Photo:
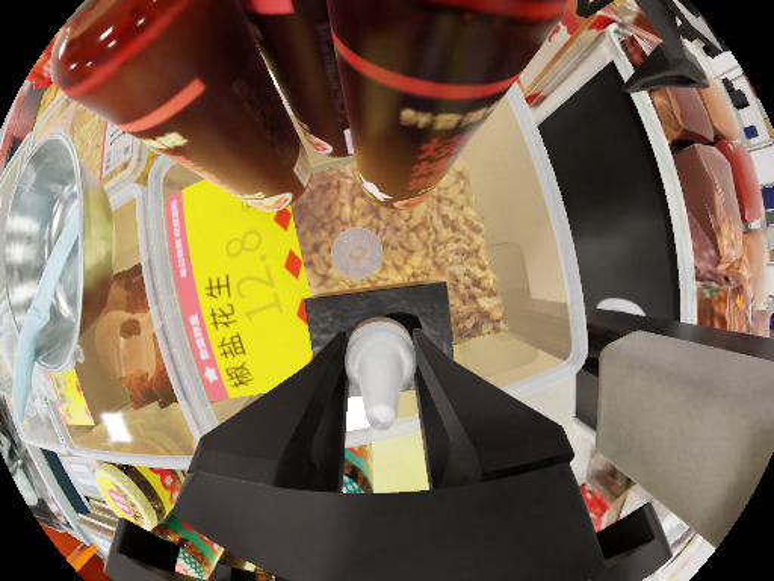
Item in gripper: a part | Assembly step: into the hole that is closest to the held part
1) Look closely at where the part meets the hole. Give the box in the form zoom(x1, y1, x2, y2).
zoom(260, 250, 460, 450)
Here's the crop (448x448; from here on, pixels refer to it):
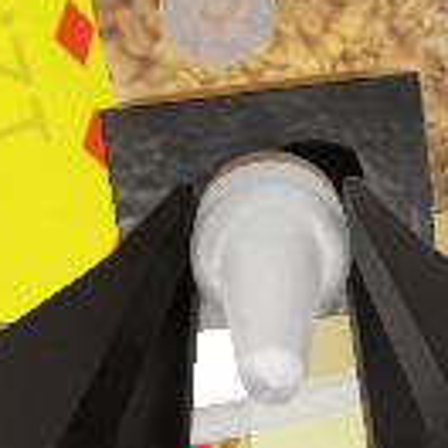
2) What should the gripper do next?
Tilt the part's tail end 4° toward the top of the picture, pivoting on its leading end. Move the part 0.009 m to the right and 0.001 m toward the top of the picture. Then slide it straight in.
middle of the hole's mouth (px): (313, 212)
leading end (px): (269, 220)
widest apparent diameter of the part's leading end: 144 px
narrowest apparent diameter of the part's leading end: 135 px
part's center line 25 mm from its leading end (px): (271, 270)
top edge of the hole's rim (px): (313, 139)
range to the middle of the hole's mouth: 12.9 cm
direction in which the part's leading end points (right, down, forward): [-0.03, -0.12, 0.99]
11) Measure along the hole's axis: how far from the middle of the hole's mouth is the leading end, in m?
Hard to tell when looking along the axis: roughly 0.000 to 0.014 m. A side view would settle it.
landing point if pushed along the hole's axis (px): (269, 216)
